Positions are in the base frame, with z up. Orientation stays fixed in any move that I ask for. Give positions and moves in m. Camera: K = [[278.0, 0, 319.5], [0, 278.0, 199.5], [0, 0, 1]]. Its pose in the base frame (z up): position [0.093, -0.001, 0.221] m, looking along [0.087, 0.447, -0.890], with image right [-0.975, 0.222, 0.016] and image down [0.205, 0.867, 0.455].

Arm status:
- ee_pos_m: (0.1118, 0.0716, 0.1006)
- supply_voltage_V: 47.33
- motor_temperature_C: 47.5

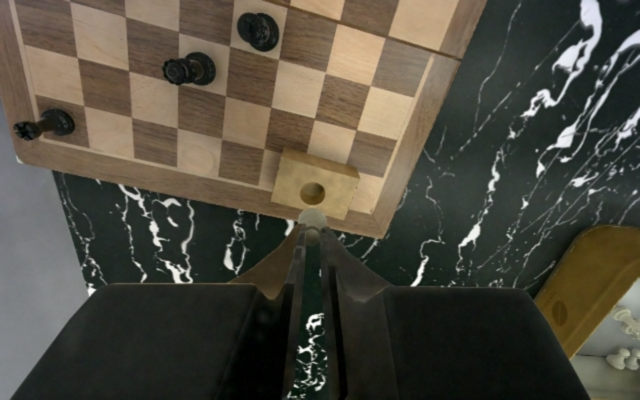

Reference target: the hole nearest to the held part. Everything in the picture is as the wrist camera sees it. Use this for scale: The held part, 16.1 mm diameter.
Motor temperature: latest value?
47.5 C
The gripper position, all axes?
(0.1118, 0.0716, 0.1006)
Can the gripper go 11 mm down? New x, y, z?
(0.1118, 0.0716, 0.0896)
